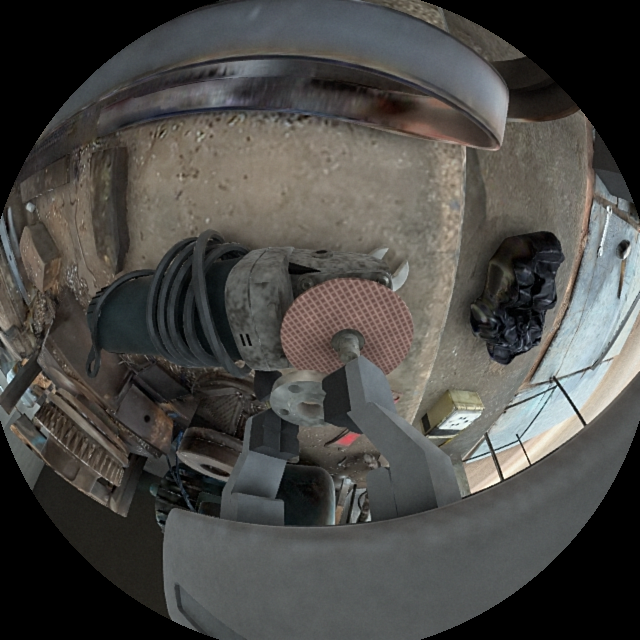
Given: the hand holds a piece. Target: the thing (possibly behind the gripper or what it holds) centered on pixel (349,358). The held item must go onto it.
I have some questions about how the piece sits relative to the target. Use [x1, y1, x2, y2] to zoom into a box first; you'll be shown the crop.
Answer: [230, 310, 380, 460]
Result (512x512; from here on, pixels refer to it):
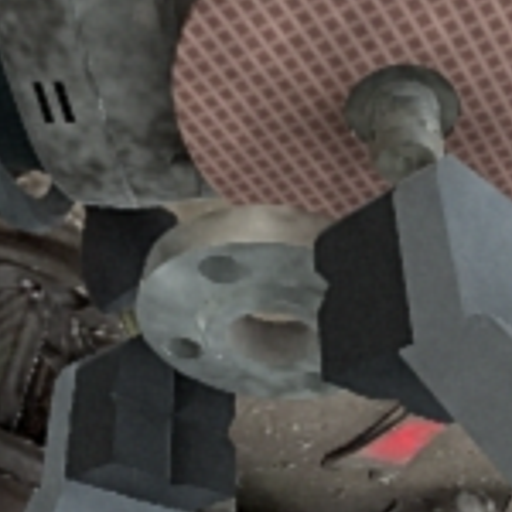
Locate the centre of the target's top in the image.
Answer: (406, 164)
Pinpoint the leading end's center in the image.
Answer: (275, 296)
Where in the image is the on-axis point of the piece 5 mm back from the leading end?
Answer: (271, 331)
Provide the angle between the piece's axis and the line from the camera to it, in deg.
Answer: 53°
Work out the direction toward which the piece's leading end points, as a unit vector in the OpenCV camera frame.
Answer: [0.05, -0.55, 0.83]
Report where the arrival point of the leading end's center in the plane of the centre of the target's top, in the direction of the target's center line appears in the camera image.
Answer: (286, 182)
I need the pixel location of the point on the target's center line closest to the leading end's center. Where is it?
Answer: (414, 278)
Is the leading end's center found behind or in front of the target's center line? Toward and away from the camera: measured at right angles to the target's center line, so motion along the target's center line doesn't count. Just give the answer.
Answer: behind
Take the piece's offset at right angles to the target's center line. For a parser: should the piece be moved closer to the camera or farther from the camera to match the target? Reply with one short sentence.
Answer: It should be moved closer to the camera.
